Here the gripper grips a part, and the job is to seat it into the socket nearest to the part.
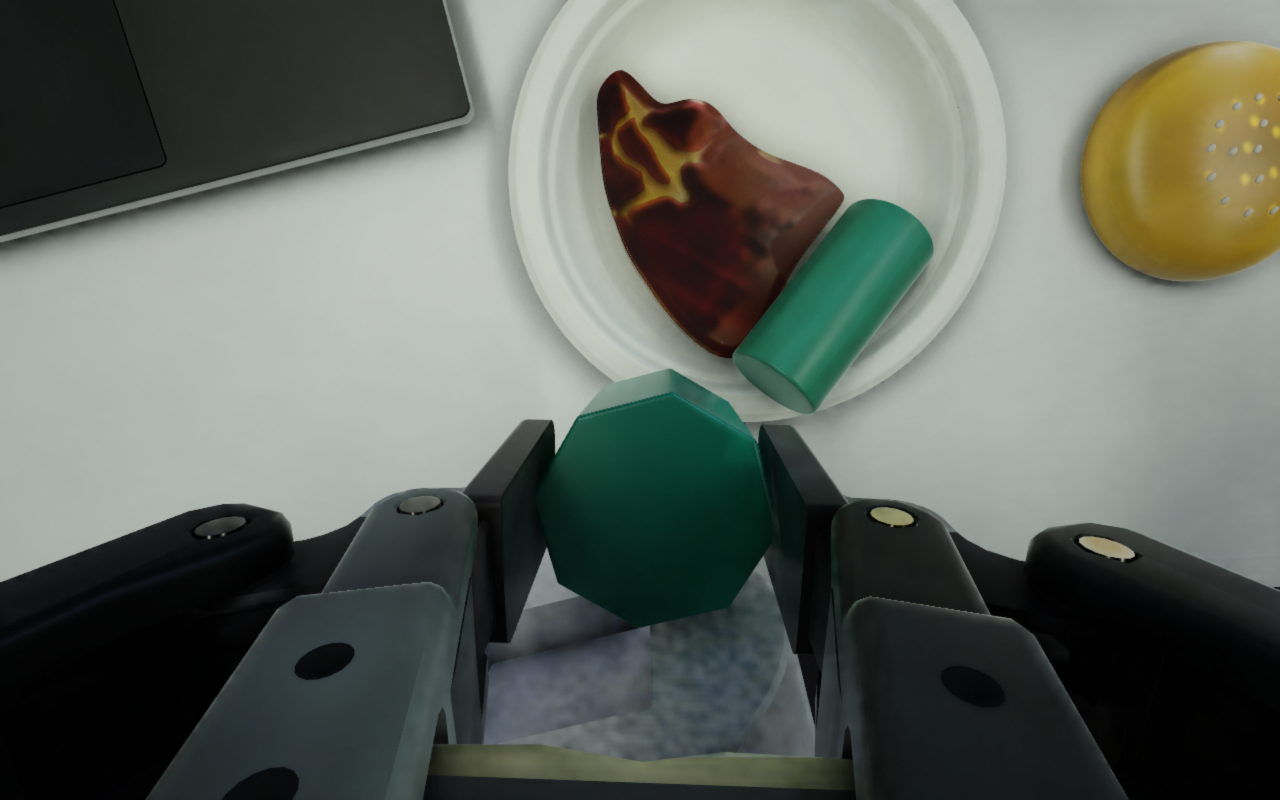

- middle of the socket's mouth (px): [546, 655]
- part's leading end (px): [680, 566]
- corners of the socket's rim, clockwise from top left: [478, 620], [649, 578], [651, 707], [395, 767]
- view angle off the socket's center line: 62 degrees
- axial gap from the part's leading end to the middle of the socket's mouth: 0.60 cm
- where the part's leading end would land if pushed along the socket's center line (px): [687, 593]
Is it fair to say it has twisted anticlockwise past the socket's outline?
No
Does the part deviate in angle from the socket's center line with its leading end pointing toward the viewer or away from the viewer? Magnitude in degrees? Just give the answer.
1 degree away
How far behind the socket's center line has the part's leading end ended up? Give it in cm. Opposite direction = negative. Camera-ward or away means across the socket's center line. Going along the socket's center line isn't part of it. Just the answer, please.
0.52
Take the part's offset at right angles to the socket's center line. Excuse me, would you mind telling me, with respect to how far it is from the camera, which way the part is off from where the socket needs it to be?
Too far from the camera
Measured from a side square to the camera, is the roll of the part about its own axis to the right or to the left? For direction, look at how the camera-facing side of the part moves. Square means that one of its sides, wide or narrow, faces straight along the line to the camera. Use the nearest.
left
